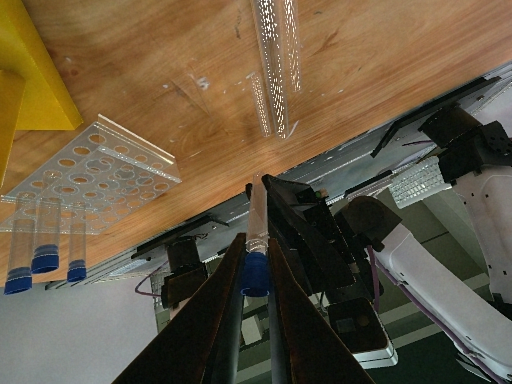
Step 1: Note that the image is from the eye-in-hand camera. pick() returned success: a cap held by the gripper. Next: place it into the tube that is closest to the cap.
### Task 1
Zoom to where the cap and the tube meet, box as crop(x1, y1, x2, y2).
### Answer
crop(230, 220, 330, 320)
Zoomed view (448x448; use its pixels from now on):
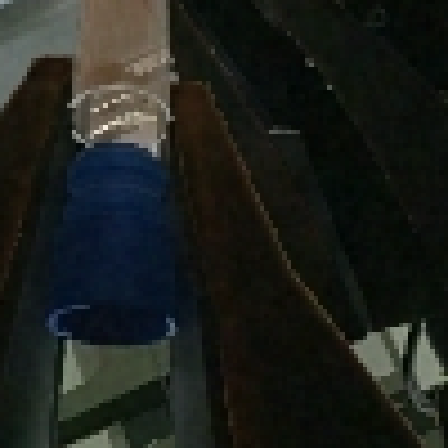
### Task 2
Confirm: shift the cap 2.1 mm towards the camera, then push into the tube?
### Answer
No. Swing the cap's tail end 8.6° towards the camera, pivoting on its leading end. Then make that move, and guide it straight in.
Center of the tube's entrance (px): [118, 121]
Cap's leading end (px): [117, 161]
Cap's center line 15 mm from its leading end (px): [112, 306]
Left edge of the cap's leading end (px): [69, 159]
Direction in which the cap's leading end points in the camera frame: [0.04, -0.68, 0.73]
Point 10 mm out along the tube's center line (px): [114, 200]
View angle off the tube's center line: 52.2°
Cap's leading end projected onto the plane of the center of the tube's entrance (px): [119, 132]
